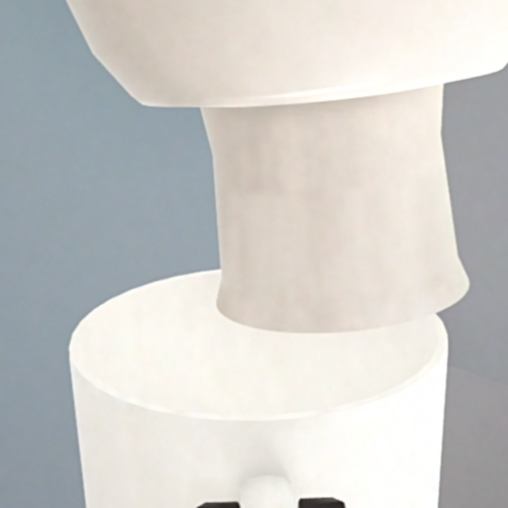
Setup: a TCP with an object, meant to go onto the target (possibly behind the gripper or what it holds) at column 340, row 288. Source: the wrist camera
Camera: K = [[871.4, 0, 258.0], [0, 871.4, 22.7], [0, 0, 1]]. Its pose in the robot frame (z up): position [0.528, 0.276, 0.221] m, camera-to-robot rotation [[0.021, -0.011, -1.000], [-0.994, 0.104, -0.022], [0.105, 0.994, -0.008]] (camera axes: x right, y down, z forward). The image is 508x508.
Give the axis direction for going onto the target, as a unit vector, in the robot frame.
[0.00, 0.00, -1.00]
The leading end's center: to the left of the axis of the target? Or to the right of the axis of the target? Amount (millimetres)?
left, 21 mm
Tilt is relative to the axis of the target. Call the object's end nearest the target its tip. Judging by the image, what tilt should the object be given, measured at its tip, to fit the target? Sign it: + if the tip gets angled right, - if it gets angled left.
-5°
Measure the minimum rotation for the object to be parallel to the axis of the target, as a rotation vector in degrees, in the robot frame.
[5, 3, 0]
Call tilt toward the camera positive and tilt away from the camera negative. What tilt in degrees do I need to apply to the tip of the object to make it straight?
-3°
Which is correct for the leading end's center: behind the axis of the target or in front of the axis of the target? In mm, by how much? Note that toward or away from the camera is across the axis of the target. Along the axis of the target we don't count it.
in front, 1 mm
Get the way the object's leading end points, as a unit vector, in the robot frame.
[0.06, -0.08, -1.00]
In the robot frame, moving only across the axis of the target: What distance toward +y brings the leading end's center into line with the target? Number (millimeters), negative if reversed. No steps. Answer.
-21
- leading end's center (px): (258, 327)
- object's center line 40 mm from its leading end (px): (262, 485)
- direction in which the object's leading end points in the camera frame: [-0.02, -1.00, -0.05]
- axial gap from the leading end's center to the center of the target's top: 7 mm
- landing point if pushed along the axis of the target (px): (255, 297)
